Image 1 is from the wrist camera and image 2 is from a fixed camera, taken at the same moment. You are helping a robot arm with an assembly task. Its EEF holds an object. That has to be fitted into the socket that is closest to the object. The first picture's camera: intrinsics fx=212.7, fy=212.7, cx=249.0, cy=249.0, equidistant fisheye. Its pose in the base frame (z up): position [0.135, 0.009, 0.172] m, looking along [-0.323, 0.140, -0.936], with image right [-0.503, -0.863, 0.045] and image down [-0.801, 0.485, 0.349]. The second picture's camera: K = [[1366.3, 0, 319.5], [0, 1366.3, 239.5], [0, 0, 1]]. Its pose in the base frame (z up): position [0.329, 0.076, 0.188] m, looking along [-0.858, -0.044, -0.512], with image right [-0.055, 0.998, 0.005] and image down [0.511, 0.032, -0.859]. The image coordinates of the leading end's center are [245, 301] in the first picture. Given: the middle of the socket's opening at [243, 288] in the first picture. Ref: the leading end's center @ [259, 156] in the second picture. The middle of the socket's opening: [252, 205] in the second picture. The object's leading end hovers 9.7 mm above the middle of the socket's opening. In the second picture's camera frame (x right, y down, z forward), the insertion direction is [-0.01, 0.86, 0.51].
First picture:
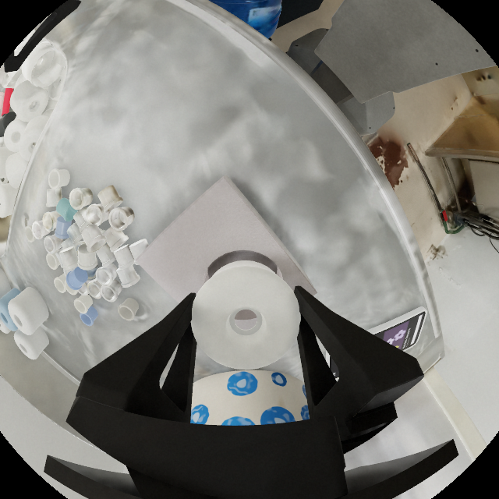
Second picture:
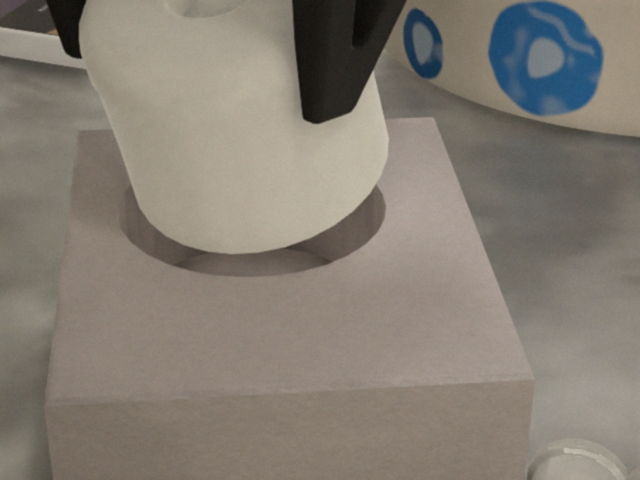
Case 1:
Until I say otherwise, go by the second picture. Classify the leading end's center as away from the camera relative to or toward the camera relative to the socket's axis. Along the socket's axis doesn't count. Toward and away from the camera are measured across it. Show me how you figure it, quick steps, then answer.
The second picture: leading end at [259, 156], socket at [252, 205]
The first picture: leading end at [245, 301], socket at [243, 288]
Let g be the gap along the axis, d the offset away from the second picture's camera, and s the offset to the right in the second picture
s ≈ 2.0 mm
In the second picture it looks 10.7 mm out along the axis: 0.87 g + 0.49 d = 10.7
In the first picture it looks 1.0 mm across the axis (right is positive): 0.58 d - 0.82 s = 1.0
Solving: g = 9.7 mm, d = 4.6 mm
Final answer: Away
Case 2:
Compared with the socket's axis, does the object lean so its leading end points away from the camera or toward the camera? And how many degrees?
16° away
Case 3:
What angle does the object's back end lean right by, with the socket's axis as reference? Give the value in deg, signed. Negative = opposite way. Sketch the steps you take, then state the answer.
Leading end at [259, 156]
30 mm back along its center line: [230, 52]
If it were straight, that would be at [257, 29]
The difference has a component of 26.9 px left
At about 4.82 px/mm, that's 26.9 / 4.82 = 5.6 mm
Its back end leans asin(5.6 / 30) = 11° that way, so its leading end points right
Final answer: -11
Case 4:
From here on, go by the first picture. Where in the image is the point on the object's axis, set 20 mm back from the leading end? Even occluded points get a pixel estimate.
[245, 309]
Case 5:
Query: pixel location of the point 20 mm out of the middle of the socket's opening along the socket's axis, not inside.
[243, 304]
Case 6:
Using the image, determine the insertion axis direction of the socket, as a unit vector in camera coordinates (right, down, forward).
[-0.04, -0.35, 0.94]
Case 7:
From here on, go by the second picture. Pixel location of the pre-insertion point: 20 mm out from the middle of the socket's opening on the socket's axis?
[250, 124]
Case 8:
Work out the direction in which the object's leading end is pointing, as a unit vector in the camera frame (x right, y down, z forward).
[0.17, 0.67, 0.72]
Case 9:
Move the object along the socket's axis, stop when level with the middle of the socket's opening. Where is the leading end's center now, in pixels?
[260, 195]
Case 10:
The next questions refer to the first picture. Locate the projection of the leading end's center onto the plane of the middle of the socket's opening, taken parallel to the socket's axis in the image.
[244, 293]
